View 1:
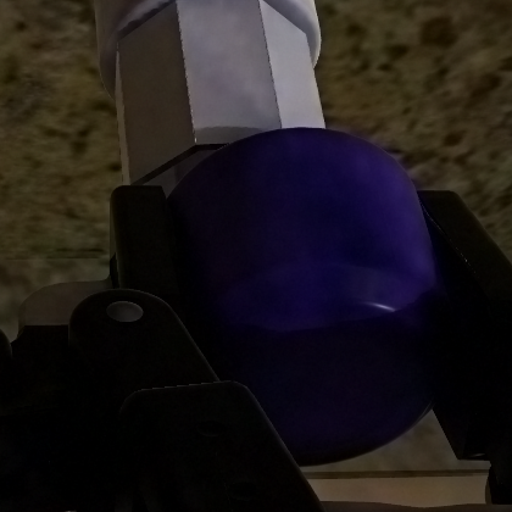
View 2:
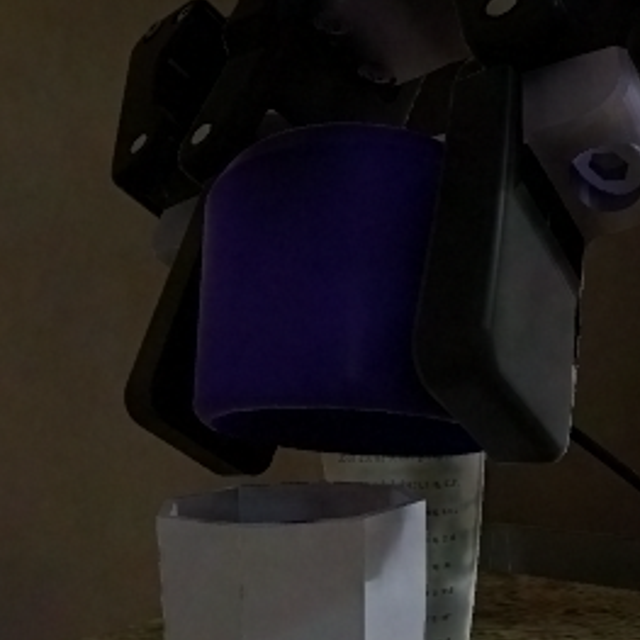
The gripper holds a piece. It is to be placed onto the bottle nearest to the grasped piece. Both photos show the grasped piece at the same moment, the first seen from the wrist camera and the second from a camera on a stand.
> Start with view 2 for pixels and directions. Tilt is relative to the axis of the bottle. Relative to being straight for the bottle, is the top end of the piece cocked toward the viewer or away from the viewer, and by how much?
Away from the viewer, 12°
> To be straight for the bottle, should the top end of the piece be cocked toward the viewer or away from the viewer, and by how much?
Toward the viewer, 12°
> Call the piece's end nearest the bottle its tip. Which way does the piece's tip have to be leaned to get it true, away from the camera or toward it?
Away
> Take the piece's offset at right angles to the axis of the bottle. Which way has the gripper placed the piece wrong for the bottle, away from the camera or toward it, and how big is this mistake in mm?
Toward the camera, 0.7 mm.
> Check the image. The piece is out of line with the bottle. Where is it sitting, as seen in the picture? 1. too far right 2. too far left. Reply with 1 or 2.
1
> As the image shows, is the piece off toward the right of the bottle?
Yes
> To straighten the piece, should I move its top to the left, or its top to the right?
Top to the left
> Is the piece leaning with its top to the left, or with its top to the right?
Top to the right
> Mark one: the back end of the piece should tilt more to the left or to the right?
left
